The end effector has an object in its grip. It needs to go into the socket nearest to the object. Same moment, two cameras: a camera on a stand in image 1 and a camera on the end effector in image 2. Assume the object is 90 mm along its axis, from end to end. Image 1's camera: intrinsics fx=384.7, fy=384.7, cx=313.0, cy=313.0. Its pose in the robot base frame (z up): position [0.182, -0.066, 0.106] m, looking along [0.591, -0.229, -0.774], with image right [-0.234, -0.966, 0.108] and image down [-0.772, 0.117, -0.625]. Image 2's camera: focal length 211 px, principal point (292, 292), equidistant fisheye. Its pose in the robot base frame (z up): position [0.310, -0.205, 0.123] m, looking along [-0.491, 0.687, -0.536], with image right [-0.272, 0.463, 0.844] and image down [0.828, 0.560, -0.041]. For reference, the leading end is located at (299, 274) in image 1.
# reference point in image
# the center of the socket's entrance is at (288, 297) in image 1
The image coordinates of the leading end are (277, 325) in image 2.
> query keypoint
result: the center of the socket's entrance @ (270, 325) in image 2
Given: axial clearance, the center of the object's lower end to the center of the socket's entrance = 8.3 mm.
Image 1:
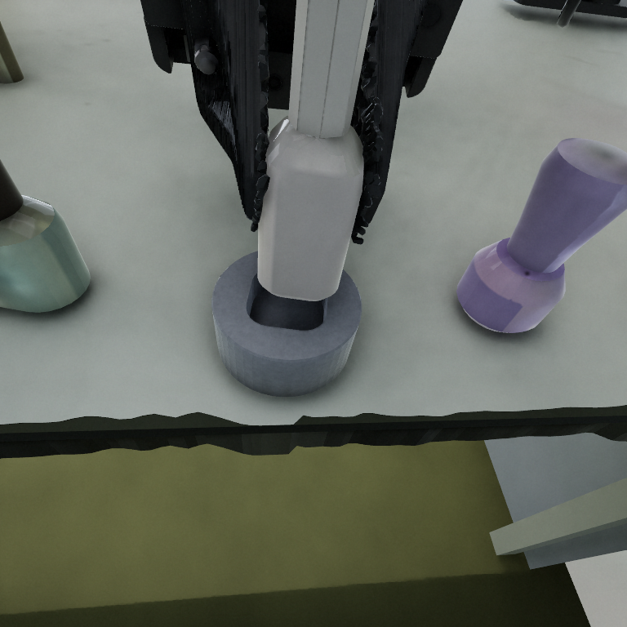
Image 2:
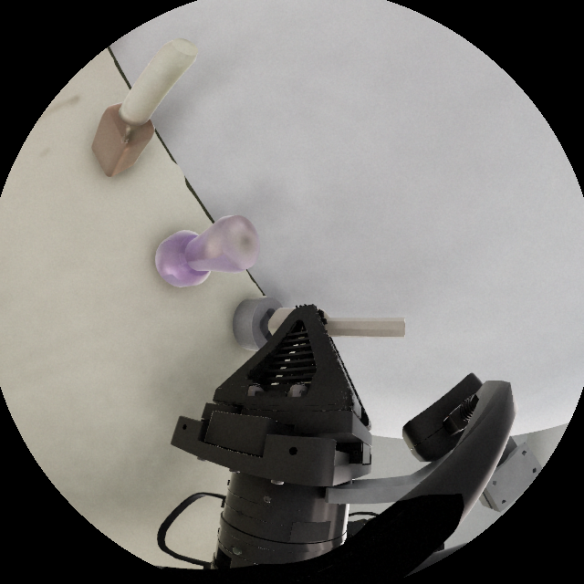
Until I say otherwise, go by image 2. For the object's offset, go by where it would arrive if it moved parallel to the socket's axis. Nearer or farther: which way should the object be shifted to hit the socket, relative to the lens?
Farther
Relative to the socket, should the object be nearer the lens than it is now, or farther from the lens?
Farther
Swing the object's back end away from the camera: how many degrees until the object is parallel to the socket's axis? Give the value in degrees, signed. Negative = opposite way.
1
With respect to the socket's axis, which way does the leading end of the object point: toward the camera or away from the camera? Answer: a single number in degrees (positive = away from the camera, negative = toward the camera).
1
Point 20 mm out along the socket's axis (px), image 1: (293, 245)
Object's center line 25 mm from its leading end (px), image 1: (309, 198)
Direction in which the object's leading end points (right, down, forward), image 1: [-0.12, 0.63, 0.77]
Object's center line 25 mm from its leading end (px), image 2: (306, 326)
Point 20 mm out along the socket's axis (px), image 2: (292, 326)
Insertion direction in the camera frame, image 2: [-0.84, 0.04, 0.54]
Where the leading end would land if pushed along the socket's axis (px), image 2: (268, 324)
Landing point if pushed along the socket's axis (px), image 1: (297, 293)
